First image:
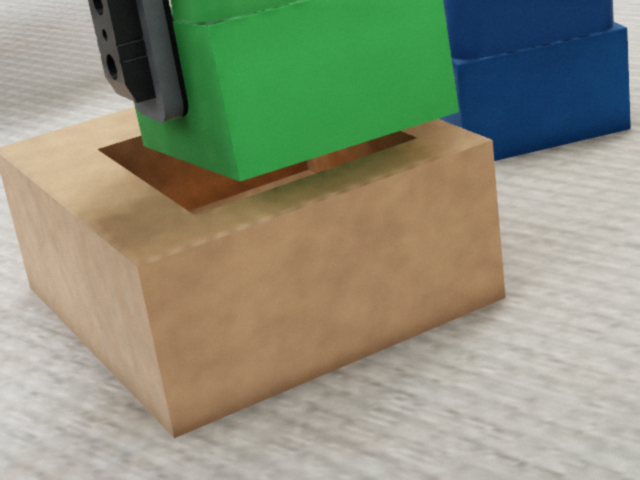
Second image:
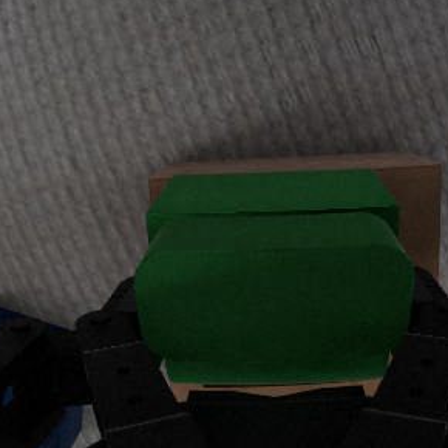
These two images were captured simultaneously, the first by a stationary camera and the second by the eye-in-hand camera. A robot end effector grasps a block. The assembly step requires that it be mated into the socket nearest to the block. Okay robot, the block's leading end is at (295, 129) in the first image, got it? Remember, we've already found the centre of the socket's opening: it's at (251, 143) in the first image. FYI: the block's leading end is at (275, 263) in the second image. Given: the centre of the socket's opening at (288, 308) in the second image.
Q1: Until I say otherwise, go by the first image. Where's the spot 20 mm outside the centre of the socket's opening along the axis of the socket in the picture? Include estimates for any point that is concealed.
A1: (239, 75)
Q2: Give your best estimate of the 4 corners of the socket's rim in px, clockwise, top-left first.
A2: (96, 149), (296, 87), (417, 138), (194, 215)
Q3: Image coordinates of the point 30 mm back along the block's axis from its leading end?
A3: (273, 17)
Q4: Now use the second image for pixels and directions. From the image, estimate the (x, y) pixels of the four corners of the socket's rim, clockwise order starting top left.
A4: (188, 222), (381, 212), (377, 378), (202, 387)
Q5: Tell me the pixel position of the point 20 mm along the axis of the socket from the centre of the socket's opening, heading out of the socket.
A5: (291, 332)
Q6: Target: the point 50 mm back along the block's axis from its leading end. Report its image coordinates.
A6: (275, 350)
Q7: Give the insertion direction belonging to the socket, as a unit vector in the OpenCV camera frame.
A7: [0.03, -0.07, 1.00]
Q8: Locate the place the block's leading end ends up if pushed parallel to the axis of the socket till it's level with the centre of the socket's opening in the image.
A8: (274, 256)
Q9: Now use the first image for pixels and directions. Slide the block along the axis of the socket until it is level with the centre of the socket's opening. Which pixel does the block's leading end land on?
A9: (299, 157)
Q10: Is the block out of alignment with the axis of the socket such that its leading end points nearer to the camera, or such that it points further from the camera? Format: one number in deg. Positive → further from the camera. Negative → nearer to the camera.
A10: -7
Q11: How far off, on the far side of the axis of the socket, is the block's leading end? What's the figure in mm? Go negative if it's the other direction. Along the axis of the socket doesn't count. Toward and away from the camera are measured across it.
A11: -16.1
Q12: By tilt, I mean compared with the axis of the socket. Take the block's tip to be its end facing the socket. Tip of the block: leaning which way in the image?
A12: Right
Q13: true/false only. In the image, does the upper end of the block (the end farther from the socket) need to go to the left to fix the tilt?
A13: false
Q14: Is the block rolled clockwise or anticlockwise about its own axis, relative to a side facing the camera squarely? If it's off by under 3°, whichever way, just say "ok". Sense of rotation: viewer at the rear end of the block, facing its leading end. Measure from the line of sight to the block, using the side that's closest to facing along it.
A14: anticlockwise
